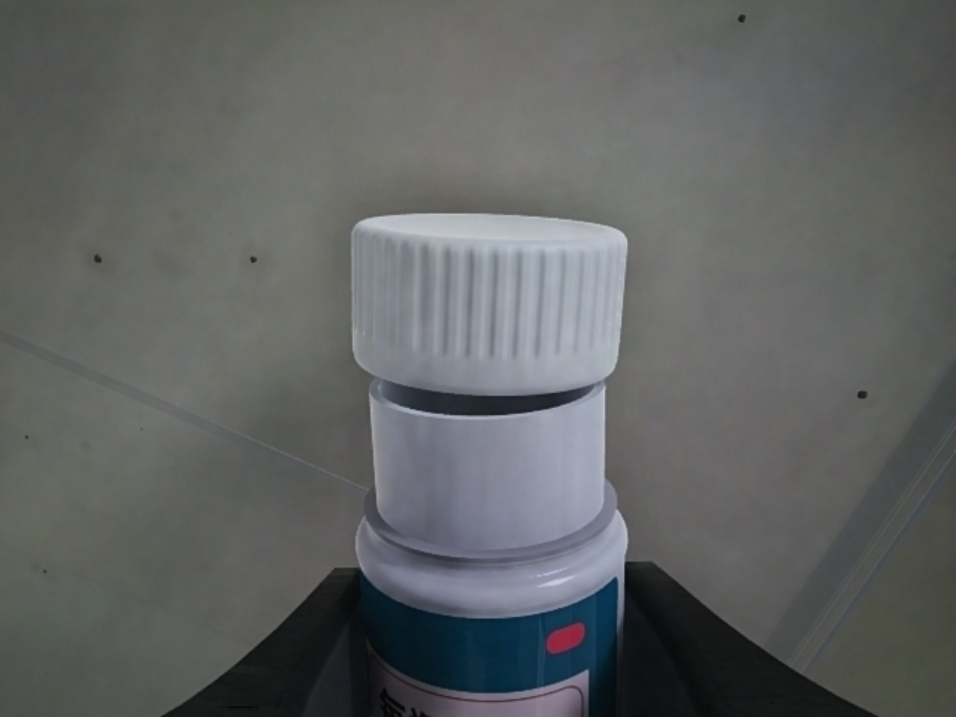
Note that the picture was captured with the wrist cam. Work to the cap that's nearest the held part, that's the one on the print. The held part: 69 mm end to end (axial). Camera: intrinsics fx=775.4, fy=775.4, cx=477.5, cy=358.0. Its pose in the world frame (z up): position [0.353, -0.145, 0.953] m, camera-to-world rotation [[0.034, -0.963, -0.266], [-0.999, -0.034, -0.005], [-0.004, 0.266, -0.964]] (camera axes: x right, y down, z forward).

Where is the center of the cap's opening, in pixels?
(484, 355)

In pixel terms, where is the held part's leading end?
(486, 380)

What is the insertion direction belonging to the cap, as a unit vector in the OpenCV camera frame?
[0.03, -0.96, -0.27]

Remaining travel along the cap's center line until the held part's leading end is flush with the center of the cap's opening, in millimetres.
2.0 mm

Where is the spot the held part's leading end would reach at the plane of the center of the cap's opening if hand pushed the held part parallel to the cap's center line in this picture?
(487, 366)

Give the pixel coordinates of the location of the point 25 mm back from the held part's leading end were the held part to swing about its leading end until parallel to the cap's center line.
(480, 550)

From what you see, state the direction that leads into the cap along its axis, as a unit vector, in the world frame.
[1.00, 0.00, 0.00]

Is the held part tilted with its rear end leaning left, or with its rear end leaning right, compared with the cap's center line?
Right

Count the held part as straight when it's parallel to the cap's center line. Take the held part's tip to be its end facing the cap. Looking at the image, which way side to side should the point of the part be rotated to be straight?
Right

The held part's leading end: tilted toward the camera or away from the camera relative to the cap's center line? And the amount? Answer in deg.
0.6° away

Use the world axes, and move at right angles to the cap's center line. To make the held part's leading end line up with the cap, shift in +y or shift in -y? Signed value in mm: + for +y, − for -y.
0.3

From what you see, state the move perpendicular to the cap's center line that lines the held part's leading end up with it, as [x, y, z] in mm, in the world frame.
[0.0, 0.3, -5.1]

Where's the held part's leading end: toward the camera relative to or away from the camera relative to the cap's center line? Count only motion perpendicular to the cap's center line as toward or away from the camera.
Toward

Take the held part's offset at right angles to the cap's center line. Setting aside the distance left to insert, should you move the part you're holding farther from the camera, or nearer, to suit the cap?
Farther

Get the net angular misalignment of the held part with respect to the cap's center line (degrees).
3.8
